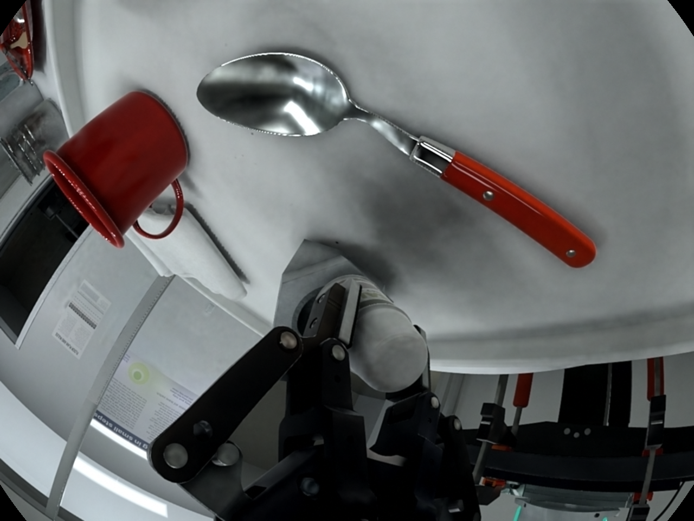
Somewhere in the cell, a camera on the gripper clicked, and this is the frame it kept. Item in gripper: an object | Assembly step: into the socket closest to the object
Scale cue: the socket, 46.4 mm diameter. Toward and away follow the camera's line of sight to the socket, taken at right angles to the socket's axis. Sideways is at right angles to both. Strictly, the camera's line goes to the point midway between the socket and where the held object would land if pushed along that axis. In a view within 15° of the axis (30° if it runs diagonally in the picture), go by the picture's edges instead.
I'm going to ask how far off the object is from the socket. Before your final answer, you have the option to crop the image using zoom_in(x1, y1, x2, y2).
zoom_in(250, 230, 460, 440)
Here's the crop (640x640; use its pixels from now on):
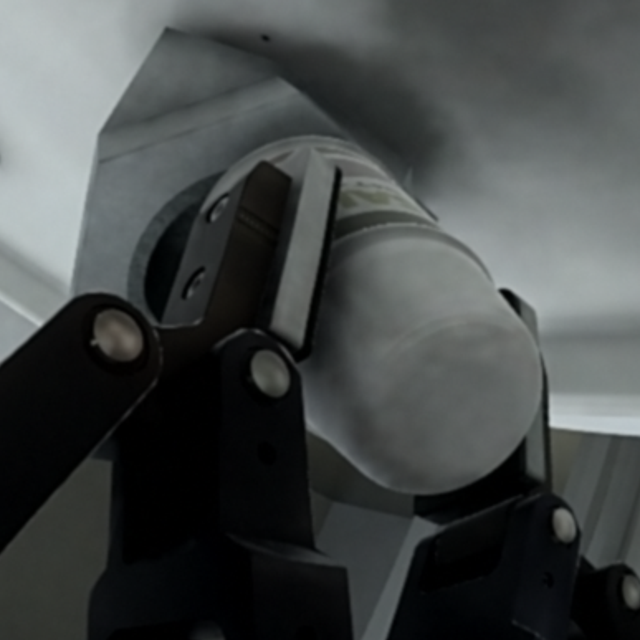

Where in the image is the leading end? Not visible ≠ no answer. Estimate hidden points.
[303, 246]

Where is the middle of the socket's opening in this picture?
[254, 289]

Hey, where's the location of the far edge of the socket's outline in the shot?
[304, 370]

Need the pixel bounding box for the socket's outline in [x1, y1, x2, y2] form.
[144, 183, 361, 386]

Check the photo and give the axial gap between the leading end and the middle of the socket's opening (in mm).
5

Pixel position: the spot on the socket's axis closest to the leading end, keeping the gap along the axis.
[259, 299]

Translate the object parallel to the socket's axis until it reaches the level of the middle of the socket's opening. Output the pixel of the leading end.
[297, 238]

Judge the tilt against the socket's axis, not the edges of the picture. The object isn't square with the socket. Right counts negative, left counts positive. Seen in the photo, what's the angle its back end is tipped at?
-2.9°

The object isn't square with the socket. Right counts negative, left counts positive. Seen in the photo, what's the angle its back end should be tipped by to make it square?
2.9°

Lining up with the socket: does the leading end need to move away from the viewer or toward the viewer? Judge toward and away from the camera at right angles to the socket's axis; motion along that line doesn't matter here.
Away

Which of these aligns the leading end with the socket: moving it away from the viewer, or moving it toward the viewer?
Away

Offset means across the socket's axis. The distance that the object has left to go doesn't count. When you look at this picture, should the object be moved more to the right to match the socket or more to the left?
left
